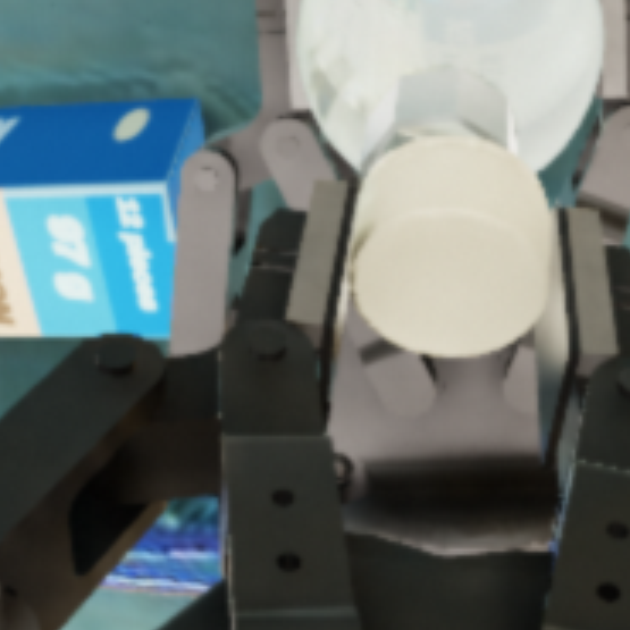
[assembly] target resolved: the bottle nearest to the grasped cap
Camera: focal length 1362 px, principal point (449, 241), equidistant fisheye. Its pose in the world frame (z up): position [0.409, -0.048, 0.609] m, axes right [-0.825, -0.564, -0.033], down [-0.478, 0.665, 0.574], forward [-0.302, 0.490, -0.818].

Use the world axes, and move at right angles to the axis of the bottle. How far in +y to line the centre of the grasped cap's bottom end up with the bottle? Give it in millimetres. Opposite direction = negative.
-2
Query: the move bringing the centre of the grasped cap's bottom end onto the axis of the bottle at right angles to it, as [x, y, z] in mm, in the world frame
[3.9, -1.7, 0.0]
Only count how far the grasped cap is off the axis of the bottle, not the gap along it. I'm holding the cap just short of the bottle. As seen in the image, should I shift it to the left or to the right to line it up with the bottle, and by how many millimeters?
To the left, 2 mm
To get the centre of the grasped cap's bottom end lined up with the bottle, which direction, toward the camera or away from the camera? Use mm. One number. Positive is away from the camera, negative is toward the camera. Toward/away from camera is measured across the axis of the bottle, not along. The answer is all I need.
-3
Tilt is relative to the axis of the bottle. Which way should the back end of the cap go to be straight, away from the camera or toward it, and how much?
Toward the camera, 5.4 degrees.
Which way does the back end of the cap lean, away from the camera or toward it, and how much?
Away from the camera, 5.4 degrees.
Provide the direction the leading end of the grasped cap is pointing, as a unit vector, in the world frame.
[0.05, -0.08, -1.00]
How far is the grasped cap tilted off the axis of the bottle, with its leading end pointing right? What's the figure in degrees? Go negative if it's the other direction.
0.2
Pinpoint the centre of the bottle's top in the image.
(439, 181)
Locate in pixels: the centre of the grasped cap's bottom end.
(452, 209)
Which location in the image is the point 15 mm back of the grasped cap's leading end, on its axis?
(449, 272)
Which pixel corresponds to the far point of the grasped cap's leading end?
(448, 279)
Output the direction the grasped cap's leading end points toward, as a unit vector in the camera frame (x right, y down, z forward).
[0.04, -0.65, 0.76]
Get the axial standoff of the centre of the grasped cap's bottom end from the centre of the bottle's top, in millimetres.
3 mm
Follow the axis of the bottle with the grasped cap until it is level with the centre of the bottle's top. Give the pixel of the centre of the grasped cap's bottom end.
(453, 200)
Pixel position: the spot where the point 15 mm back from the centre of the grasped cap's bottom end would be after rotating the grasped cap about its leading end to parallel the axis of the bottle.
(449, 265)
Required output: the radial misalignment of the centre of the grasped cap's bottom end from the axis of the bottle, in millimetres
4 mm
